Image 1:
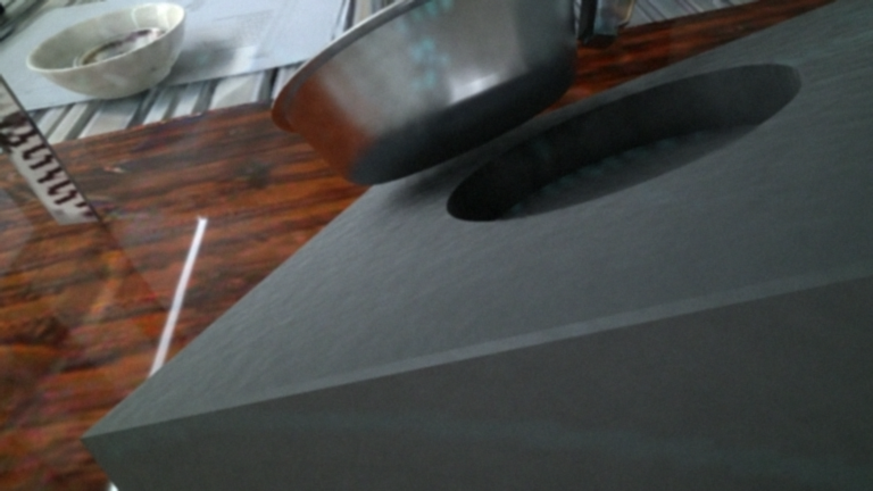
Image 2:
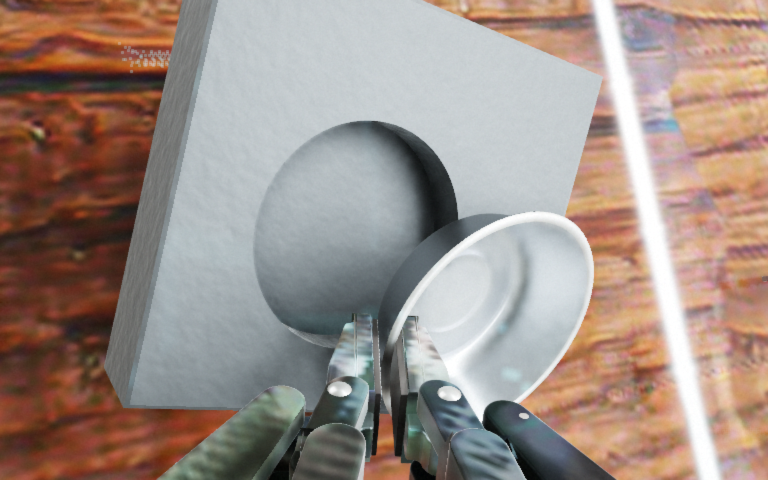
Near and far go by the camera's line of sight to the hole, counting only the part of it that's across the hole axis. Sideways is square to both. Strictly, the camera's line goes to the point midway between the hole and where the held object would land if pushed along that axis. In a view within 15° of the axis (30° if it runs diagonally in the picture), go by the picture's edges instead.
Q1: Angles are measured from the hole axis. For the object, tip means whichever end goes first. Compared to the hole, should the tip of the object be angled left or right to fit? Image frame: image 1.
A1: Left.
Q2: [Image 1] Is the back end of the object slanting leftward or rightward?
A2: It slants leftward.
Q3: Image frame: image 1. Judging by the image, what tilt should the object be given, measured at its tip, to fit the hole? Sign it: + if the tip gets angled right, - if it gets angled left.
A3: -2.1°
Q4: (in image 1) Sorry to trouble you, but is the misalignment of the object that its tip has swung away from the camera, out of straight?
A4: No
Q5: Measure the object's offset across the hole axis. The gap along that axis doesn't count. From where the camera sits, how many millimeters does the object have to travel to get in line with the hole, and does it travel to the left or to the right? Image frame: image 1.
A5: 27 mm, to the right
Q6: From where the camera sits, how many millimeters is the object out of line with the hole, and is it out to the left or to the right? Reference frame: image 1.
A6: 27 mm, to the left
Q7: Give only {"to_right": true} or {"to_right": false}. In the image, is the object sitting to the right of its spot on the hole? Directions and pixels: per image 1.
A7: {"to_right": false}
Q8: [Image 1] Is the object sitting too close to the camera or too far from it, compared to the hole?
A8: Too far
